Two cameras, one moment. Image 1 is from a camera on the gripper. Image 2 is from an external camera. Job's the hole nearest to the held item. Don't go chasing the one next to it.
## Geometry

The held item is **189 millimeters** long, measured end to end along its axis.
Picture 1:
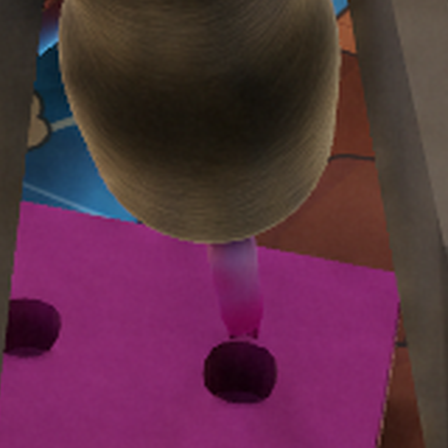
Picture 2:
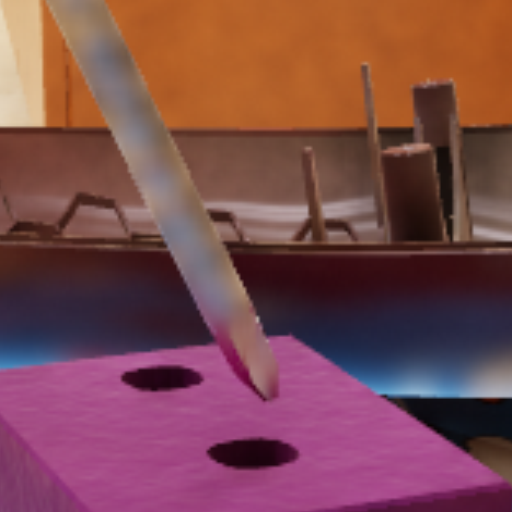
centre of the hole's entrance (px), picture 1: (240, 372)
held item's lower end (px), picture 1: (245, 331)
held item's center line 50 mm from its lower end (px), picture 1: (227, 216)
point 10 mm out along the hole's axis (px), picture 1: (243, 320)
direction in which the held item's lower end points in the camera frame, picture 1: [0.10, 0.40, 0.91]
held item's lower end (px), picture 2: (271, 399)
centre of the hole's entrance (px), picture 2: (253, 453)
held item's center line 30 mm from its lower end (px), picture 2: (144, 141)
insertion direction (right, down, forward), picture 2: [0.02, 0.97, 0.26]
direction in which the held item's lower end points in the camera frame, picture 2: [0.41, 0.82, 0.39]
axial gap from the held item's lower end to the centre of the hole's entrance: 5 mm
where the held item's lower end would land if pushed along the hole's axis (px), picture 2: (271, 450)
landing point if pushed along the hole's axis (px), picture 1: (243, 359)

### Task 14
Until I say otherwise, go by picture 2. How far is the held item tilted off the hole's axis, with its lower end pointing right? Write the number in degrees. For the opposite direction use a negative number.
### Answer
23

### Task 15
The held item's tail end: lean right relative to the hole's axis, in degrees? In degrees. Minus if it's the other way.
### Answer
-23

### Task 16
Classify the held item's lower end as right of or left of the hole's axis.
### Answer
right

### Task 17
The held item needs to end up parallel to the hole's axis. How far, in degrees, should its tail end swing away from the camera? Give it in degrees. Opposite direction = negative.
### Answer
11

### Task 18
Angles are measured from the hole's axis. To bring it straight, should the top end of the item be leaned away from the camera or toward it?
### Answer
Lean it 11 degrees away from the camera.

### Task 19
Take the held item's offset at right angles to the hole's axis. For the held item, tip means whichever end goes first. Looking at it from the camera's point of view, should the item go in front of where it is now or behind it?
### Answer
front

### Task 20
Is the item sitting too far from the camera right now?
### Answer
Yes

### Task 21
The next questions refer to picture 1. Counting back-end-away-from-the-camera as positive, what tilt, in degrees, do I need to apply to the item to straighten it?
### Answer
25 degrees
